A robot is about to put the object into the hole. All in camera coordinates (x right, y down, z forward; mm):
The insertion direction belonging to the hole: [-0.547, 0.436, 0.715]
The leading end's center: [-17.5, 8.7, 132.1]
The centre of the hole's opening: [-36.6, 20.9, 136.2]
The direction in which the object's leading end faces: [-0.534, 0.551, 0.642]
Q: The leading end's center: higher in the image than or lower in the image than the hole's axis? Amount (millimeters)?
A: Higher, 8.3 mm
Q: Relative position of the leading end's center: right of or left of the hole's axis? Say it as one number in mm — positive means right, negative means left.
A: 10.6
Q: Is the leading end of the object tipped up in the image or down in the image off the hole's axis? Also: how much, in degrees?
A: Down, 7.8°
